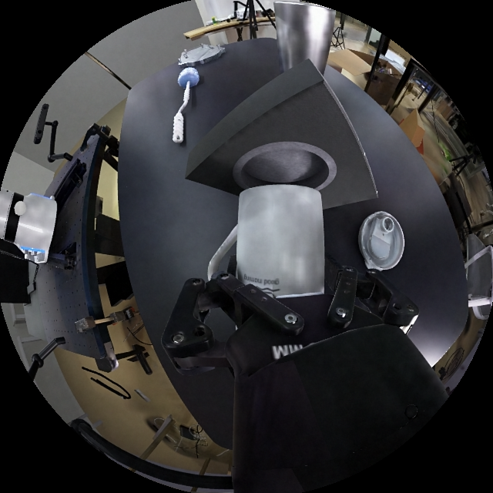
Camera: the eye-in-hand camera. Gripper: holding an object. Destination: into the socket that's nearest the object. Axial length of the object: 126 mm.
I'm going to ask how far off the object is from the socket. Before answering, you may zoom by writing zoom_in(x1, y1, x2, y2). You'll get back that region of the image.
zoom_in(180, 130, 400, 350)
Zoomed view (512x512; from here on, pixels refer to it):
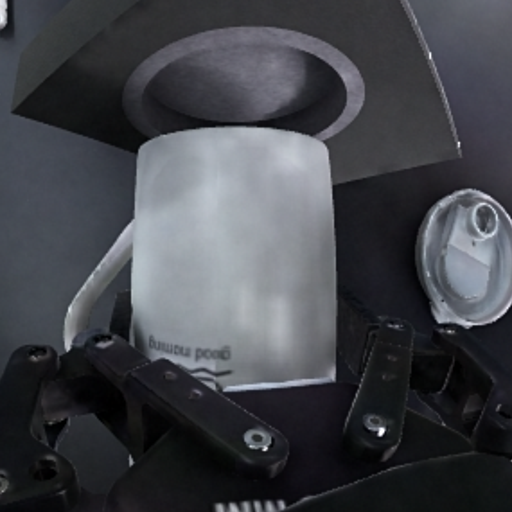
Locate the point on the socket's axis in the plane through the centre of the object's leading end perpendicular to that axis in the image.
[248, 132]
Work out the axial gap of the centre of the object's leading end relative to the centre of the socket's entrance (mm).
9.9 mm
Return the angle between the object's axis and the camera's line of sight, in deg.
79°
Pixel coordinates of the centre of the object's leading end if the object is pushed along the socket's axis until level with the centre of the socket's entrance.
[231, 124]
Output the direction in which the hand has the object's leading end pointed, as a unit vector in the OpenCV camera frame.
[-0.02, -0.99, -0.12]
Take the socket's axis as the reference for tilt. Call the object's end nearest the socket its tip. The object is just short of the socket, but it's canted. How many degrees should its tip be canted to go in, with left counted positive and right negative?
+2°
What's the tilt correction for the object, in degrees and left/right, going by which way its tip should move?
2° left
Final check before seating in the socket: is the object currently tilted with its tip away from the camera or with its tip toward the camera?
It is tilted with its tip 15° toward the camera.
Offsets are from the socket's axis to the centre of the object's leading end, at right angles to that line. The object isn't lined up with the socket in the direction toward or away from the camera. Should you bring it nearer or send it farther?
Nearer
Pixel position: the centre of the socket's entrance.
[246, 107]
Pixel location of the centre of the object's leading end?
[233, 147]
